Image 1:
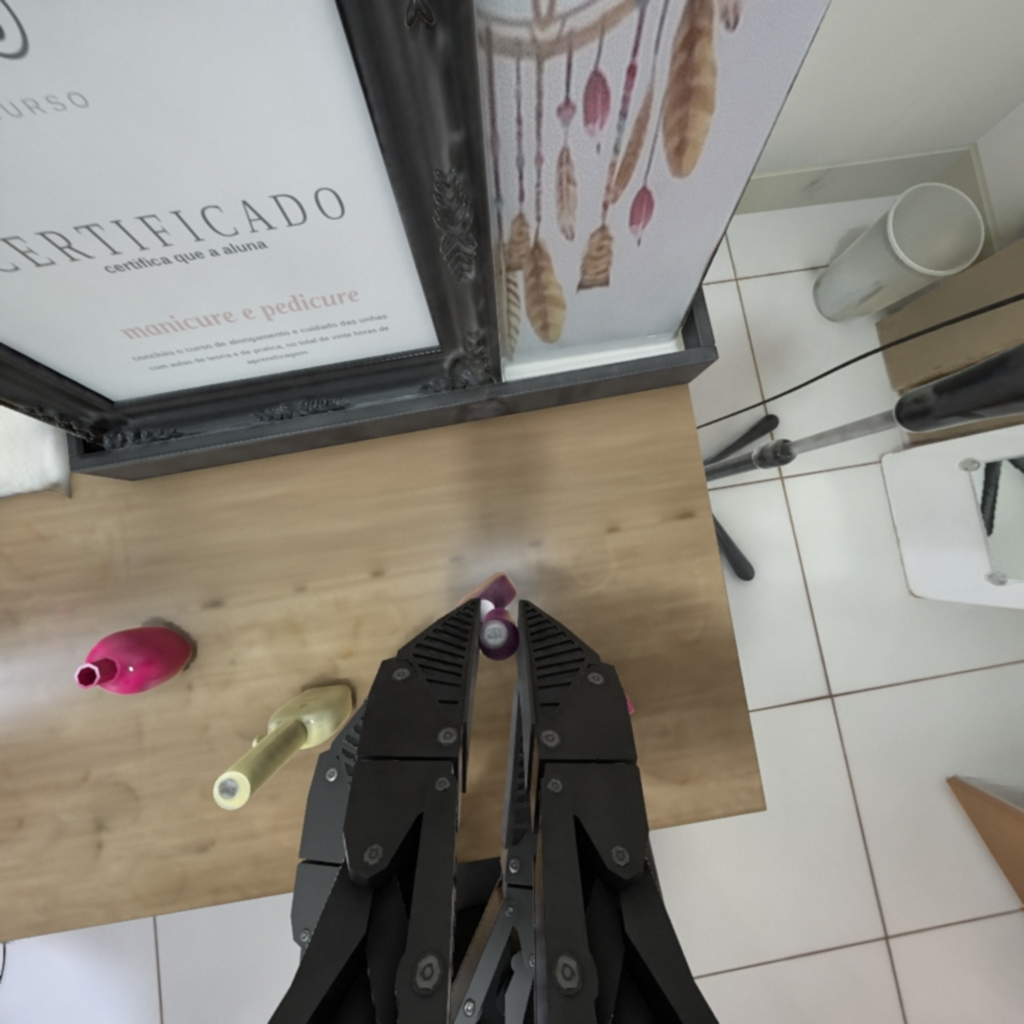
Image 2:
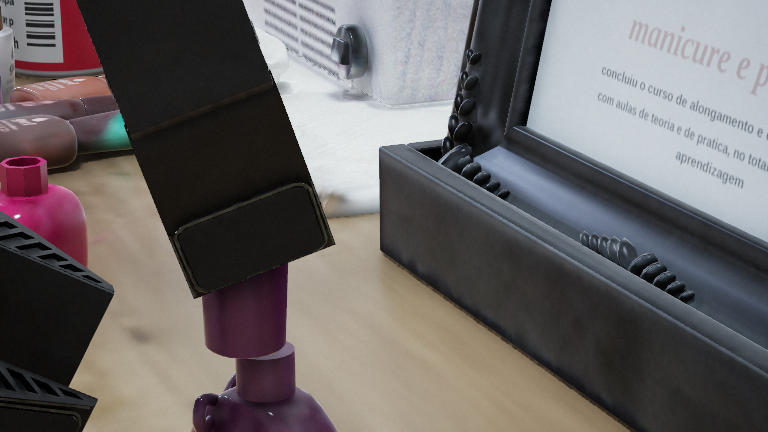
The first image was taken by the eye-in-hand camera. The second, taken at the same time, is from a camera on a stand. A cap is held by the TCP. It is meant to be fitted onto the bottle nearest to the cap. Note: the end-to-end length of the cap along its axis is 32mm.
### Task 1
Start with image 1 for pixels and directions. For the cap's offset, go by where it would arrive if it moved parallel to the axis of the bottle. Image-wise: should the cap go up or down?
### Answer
Up
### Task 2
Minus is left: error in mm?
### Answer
7.9 mm
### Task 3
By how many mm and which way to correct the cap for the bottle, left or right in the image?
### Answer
7.9 mm left
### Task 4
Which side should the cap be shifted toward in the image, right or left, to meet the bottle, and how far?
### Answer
Left, 7.9 mm
